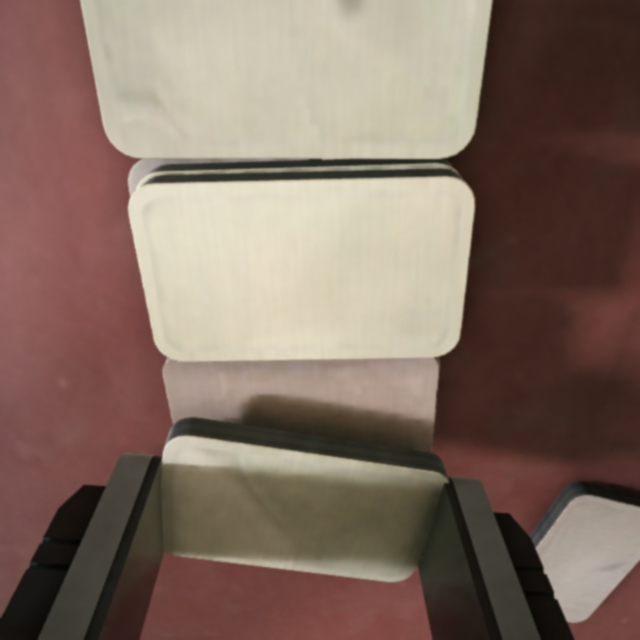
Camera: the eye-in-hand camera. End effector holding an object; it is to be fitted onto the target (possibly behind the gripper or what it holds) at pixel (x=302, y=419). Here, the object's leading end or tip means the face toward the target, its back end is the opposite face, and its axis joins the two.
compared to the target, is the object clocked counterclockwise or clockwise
clockwise
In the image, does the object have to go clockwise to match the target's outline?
No.
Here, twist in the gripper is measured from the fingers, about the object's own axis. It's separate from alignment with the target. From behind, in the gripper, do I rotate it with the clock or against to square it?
against
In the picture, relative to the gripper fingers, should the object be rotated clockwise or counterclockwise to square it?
It should be rotated counterclockwise.
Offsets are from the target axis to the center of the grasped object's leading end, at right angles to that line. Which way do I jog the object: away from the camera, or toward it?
toward
